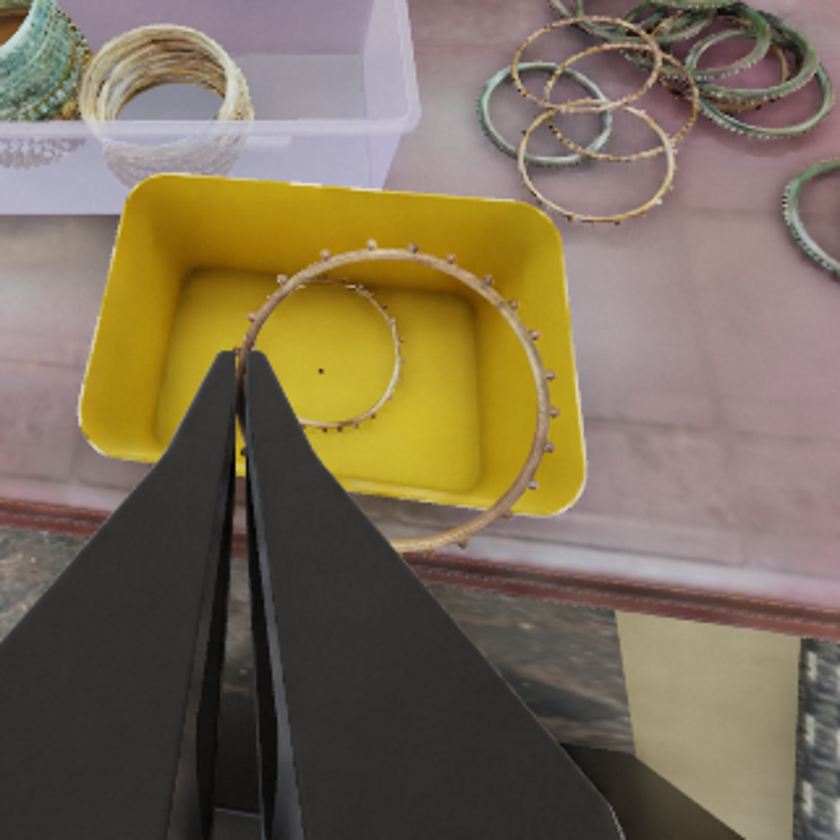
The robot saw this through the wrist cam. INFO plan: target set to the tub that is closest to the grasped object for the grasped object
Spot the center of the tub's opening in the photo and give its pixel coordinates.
[325, 319]

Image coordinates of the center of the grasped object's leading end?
[384, 398]

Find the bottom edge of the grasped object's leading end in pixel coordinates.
[399, 554]

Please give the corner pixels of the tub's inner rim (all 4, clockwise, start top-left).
[136, 174], [553, 206], [586, 519], [71, 446]

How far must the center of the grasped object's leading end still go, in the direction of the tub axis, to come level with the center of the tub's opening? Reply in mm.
Hard to tell at this size: roughly 41 to 58 mm. A closer look would help.

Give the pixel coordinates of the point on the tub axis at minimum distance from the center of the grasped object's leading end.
[334, 257]

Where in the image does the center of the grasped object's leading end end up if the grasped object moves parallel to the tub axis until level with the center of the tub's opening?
[361, 427]

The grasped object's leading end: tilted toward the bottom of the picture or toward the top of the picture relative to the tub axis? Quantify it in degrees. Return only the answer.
Up, 28.3°

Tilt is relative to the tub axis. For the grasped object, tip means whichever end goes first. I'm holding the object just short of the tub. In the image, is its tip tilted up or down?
Up

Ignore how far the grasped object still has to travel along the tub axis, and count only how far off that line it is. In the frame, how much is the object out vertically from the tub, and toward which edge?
27.8 mm, toward the bottom edge

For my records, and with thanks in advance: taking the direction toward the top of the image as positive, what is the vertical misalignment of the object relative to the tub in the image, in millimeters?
-27.8 mm

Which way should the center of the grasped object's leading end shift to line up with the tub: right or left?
Left

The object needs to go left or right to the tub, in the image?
Left

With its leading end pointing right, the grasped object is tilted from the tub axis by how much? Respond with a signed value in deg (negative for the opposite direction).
6.8
